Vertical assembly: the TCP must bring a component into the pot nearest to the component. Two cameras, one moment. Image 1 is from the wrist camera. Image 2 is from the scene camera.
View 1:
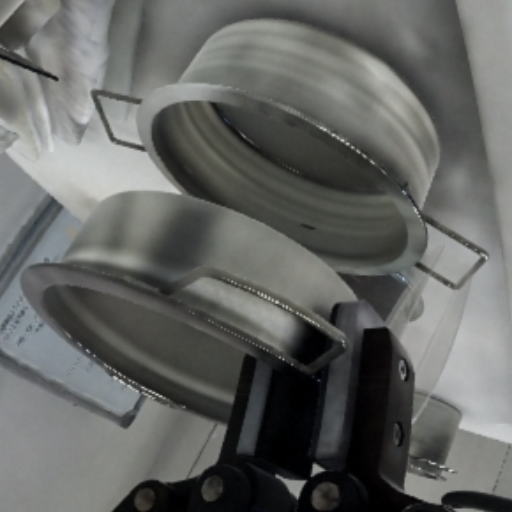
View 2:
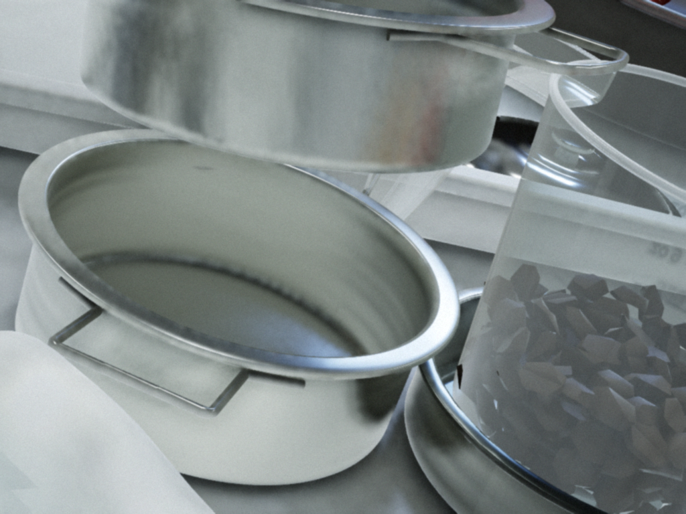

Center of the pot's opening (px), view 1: (272, 197)
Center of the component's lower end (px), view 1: (224, 282)
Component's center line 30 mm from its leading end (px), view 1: (181, 374)
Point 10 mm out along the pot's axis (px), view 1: (258, 224)
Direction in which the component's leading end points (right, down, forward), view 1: [0.32, -0.69, 0.65]
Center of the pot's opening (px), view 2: (248, 236)
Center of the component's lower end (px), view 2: (286, 106)
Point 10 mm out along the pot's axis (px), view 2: (261, 196)
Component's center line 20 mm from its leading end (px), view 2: (302, 11)
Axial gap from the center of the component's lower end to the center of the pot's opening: 31.3 mm
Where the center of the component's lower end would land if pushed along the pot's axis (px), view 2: (243, 235)
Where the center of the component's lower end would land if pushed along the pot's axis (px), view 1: (270, 194)
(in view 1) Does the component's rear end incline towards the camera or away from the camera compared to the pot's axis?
Towards
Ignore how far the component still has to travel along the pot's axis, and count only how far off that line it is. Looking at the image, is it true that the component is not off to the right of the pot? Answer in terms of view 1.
Yes
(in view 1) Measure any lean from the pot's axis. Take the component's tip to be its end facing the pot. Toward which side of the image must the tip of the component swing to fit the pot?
Right
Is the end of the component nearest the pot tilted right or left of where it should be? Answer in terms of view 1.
left
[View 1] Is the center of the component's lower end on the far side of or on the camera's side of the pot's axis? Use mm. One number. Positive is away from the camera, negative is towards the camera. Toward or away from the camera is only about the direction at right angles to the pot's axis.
-0.8
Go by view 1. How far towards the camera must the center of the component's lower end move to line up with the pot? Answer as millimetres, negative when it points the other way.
-0.8
